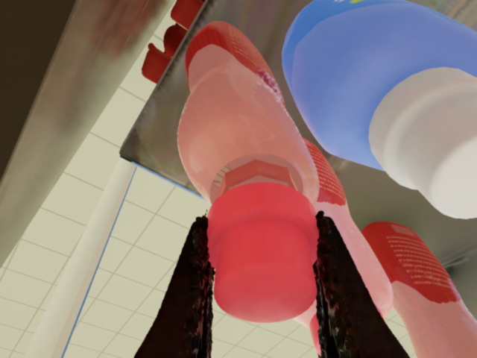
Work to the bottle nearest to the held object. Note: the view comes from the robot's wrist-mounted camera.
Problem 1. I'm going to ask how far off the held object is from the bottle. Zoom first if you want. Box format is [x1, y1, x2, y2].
[150, 118, 390, 358]
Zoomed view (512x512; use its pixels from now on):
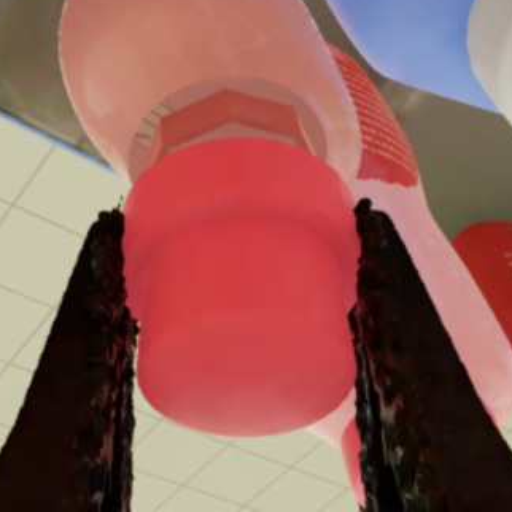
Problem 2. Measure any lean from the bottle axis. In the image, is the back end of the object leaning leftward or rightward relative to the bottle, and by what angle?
Leftward, 5°
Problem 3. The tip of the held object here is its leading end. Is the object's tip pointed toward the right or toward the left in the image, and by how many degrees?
Toward the right, 5°
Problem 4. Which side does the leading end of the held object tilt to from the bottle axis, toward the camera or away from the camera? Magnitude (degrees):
toward, 3°
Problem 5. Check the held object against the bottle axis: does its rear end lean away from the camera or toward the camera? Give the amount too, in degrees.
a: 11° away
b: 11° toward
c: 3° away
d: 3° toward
c
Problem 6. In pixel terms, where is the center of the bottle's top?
[233, 193]
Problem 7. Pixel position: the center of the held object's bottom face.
[238, 230]
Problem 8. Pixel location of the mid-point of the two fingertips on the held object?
[238, 223]
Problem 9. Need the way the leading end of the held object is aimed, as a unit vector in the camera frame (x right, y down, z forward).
[0.01, -0.61, 0.79]
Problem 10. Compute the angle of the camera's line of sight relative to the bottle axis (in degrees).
39°
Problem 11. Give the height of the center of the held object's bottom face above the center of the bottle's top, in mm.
8.9 mm
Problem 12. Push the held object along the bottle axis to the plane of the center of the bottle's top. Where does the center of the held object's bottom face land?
[231, 194]
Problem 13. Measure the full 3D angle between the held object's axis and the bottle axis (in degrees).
6°
